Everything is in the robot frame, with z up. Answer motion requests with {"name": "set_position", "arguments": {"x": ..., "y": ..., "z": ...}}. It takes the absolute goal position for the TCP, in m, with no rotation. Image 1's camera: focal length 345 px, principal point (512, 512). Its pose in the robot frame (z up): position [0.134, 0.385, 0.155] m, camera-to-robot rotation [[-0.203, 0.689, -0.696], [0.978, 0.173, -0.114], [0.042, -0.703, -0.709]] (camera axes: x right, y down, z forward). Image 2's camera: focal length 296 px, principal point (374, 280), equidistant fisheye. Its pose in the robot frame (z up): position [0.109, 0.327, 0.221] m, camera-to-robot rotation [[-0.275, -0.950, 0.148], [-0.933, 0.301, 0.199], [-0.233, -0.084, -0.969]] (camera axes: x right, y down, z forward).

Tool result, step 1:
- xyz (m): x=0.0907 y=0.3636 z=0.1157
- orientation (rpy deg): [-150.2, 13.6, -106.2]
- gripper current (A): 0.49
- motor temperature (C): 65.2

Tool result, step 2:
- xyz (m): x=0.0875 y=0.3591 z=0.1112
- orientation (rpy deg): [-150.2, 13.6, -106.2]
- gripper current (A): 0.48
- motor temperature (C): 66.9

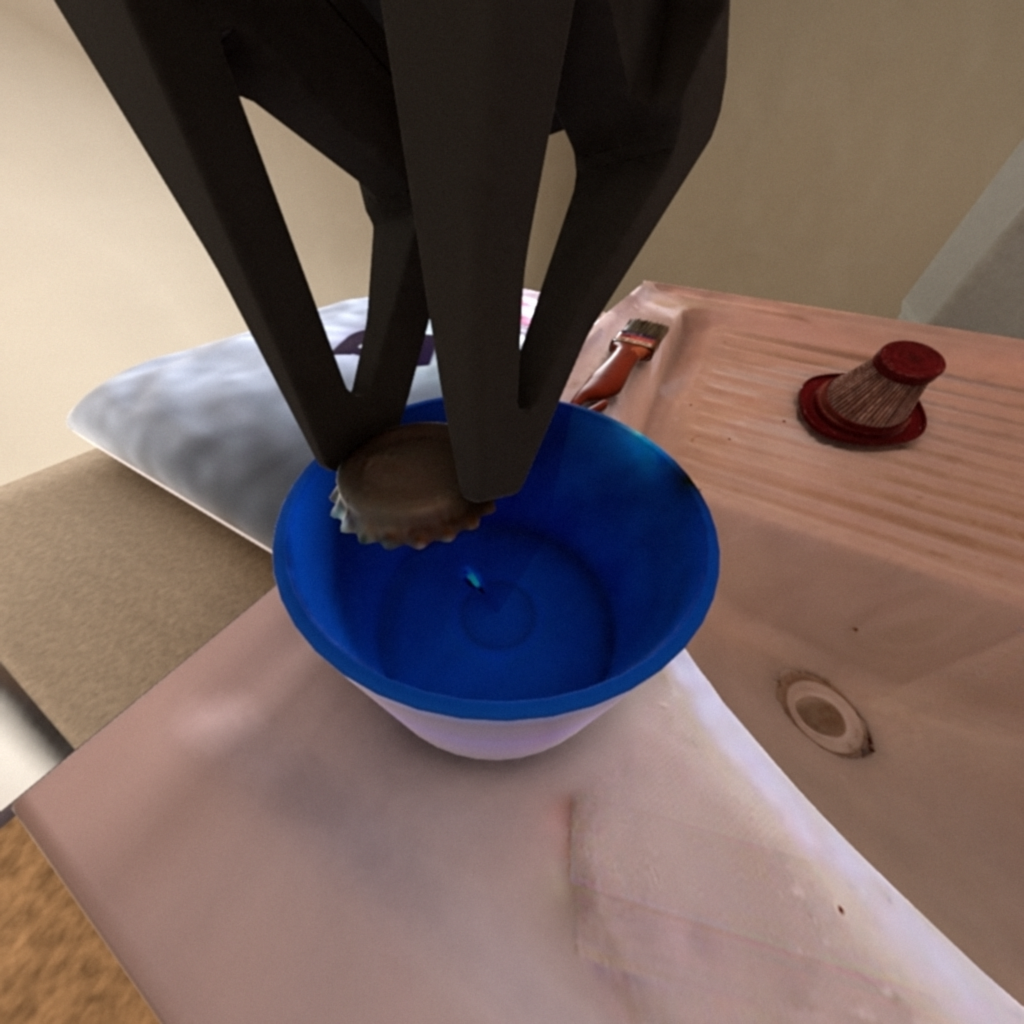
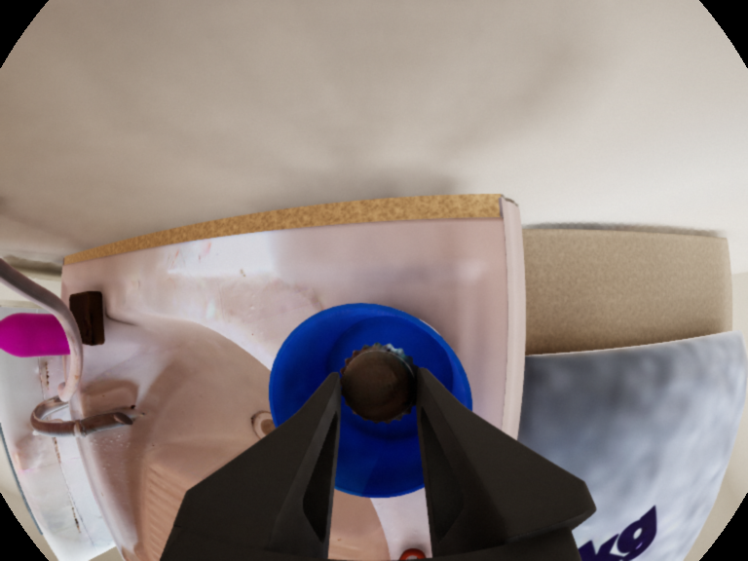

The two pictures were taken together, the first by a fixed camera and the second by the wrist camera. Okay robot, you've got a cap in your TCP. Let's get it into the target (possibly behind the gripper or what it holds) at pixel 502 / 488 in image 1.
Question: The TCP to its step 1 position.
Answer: {"name": "set_position", "arguments": {"x": 0.0907, "y": 0.3636, "z": 0.1157}}

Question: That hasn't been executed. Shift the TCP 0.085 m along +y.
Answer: {"name": "set_position", "arguments": {"x": 0.0875, "y": 0.4441, "z": 0.1112}}
